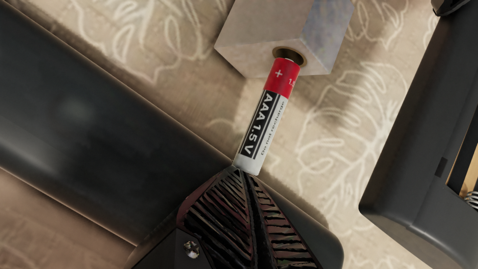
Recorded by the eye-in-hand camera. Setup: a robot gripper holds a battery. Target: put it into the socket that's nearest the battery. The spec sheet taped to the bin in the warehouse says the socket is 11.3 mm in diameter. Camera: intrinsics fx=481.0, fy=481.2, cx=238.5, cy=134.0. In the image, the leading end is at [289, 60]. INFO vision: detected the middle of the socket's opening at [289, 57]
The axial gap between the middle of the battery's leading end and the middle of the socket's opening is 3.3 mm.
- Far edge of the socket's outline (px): [286, 63]
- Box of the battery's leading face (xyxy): [276, 54, 301, 66]
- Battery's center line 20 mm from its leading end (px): [269, 109]
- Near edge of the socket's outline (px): [292, 50]
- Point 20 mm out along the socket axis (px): [271, 102]
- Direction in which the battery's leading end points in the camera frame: [0.38, -0.92, 0.08]
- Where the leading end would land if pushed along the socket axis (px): [292, 52]
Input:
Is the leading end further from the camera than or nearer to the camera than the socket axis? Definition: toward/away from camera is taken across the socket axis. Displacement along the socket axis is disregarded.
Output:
Nearer
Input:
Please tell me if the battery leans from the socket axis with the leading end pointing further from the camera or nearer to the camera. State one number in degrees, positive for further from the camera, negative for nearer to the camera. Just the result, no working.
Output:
-14
